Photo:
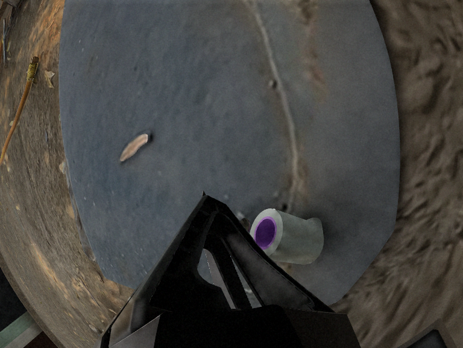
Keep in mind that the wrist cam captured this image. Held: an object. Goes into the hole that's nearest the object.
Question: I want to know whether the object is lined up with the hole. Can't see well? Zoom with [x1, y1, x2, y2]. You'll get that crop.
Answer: [210, 180, 310, 280]
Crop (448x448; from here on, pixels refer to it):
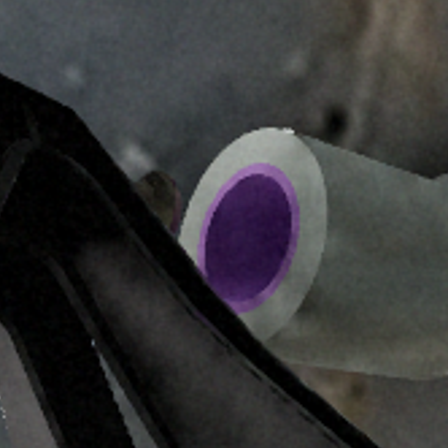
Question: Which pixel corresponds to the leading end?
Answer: (162, 216)
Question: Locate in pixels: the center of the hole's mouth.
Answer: (245, 237)
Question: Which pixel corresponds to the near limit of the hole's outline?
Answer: (288, 248)
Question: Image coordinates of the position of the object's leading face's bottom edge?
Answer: (151, 258)
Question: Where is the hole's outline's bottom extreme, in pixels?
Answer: (227, 301)
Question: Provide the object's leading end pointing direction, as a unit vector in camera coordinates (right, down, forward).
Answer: [0.84, 0.34, 0.43]
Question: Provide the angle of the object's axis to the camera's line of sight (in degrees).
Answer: 56°
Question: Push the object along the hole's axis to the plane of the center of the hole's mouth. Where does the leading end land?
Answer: (229, 234)
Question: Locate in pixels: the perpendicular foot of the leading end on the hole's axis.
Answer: (178, 219)
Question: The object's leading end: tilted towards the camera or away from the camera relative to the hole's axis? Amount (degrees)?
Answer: 0°
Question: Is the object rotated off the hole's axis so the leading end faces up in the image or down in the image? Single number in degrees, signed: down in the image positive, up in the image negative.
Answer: -1
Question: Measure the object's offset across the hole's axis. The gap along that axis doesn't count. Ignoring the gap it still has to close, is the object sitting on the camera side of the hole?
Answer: No
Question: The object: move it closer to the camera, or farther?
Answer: Closer
